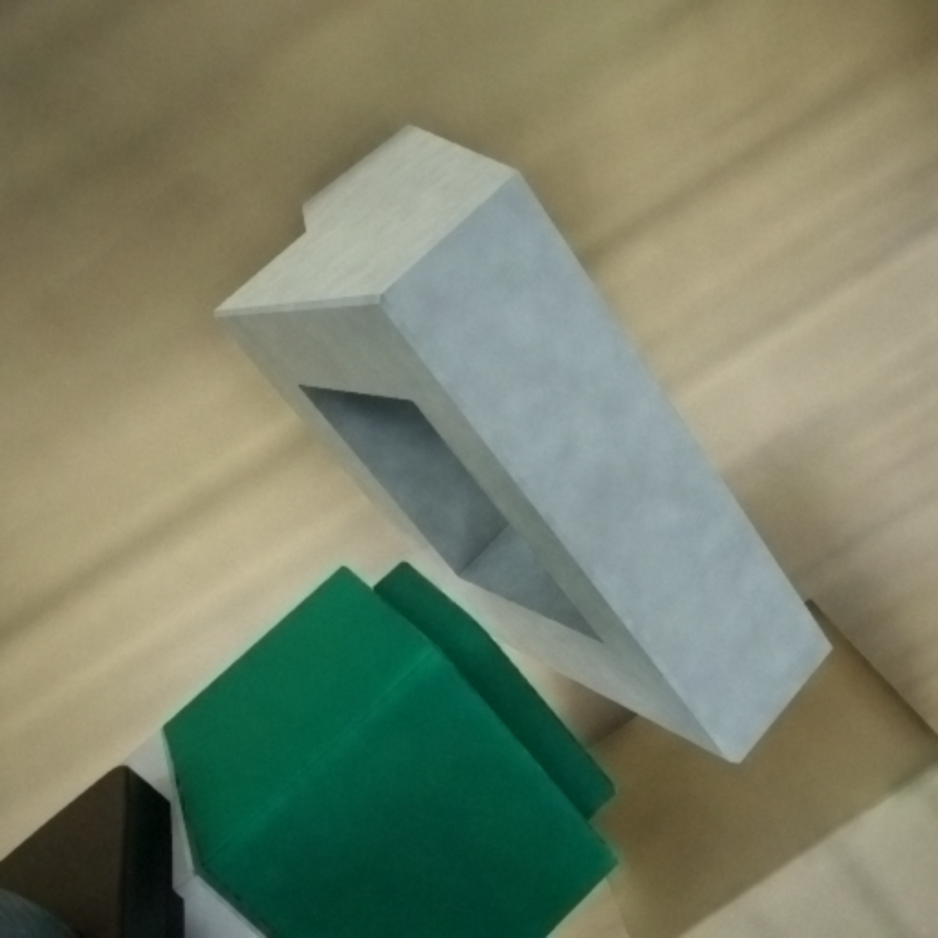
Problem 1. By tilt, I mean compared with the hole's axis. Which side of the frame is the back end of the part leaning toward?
Left

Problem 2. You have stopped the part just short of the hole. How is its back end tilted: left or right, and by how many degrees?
Left, 4°

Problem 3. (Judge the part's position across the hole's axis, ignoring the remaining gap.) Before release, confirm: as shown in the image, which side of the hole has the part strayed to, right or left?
Right

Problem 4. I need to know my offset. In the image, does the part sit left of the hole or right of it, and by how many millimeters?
Right of it, 18.2 mm

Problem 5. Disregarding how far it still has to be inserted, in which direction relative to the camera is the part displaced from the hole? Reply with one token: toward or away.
toward

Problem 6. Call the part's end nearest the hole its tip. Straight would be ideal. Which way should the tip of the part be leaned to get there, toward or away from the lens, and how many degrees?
Away from the lens, 6°

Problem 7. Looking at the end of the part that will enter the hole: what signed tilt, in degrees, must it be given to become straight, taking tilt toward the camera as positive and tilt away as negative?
-6°
